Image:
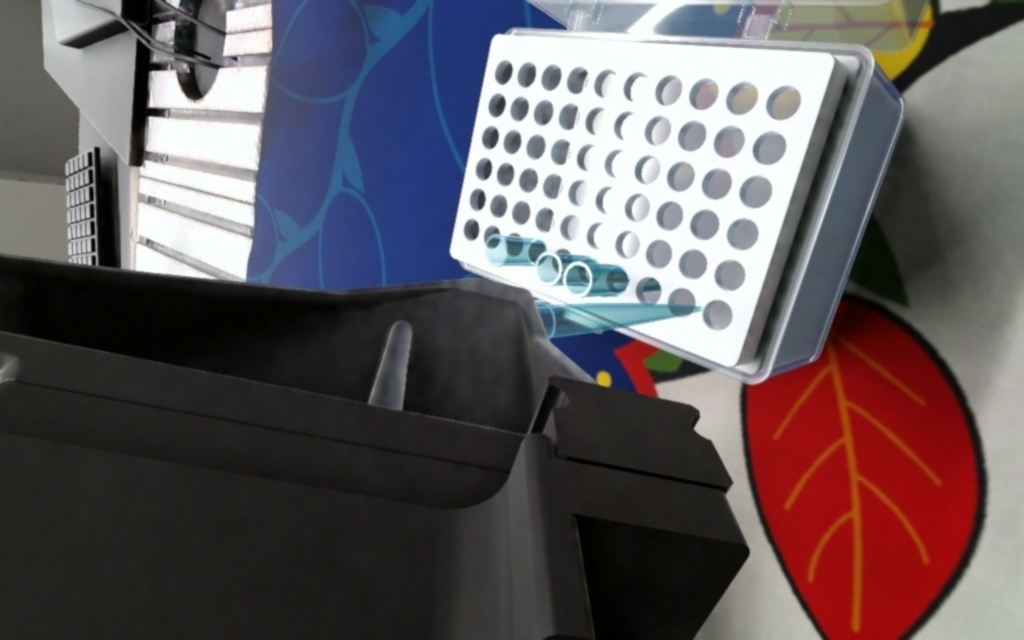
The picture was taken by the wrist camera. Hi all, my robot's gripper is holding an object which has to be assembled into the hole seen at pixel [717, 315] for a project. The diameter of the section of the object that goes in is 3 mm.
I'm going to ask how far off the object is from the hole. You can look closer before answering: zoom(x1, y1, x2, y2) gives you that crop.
zoom(600, 180, 770, 350)
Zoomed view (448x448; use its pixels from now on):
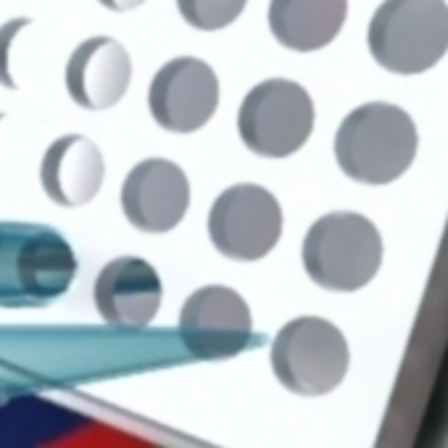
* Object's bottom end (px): [265, 339]
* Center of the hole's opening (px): [309, 356]
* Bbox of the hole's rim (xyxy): [271, 316, 349, 396]
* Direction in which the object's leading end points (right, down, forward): [0.81, -0.06, 0.58]
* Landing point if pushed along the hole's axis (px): [276, 338]
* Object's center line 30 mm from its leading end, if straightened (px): [105, 347]
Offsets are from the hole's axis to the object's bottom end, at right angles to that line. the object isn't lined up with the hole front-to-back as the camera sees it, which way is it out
back, away from the camera
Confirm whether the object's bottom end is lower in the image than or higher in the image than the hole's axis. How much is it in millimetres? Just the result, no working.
Higher, 2 mm
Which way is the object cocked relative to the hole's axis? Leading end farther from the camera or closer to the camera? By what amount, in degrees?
Closer, 12°
